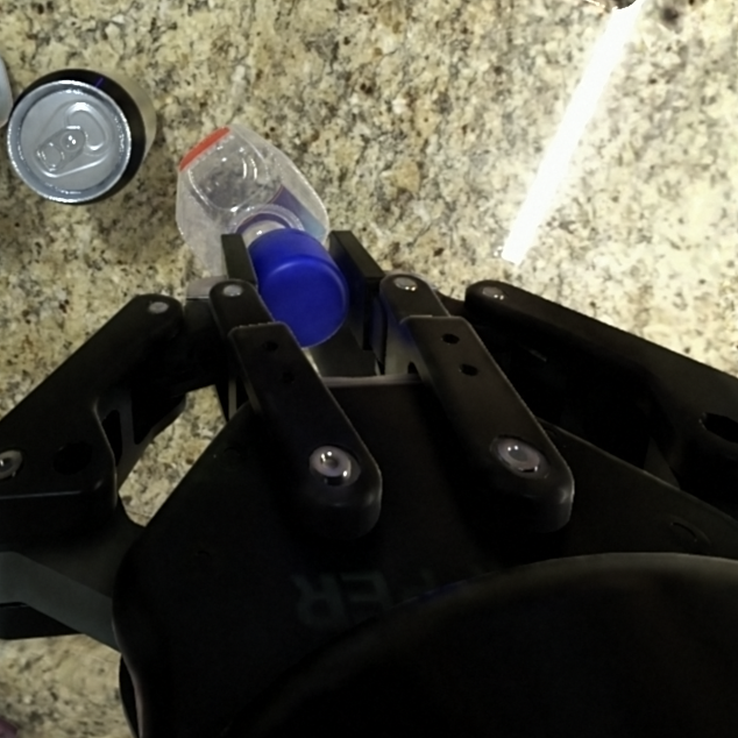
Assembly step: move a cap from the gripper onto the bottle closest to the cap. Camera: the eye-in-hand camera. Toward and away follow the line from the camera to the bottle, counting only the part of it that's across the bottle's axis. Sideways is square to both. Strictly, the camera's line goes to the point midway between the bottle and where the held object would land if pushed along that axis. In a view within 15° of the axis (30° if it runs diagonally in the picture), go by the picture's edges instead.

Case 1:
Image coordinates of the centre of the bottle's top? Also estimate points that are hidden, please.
(273, 262)

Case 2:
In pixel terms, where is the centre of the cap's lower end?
(284, 270)

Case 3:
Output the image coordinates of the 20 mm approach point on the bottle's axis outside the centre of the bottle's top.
(284, 284)

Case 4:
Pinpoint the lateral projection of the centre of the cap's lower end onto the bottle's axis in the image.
(279, 274)

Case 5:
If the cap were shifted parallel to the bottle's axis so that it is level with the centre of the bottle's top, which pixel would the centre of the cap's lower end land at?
(277, 258)

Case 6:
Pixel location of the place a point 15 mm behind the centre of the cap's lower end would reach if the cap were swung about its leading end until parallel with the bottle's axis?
(294, 289)

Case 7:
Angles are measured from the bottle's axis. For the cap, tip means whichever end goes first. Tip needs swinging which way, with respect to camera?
Away from the camera.

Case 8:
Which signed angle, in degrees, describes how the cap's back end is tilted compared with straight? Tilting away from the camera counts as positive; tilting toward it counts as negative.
+3.6°

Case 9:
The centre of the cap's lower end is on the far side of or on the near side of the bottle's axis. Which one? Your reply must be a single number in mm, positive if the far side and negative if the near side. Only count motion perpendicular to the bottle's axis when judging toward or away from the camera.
-0.5

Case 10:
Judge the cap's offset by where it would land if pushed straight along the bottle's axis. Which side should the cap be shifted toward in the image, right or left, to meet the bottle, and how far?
Left, 2.0 mm

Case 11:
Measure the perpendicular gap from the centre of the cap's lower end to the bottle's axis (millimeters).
2.0
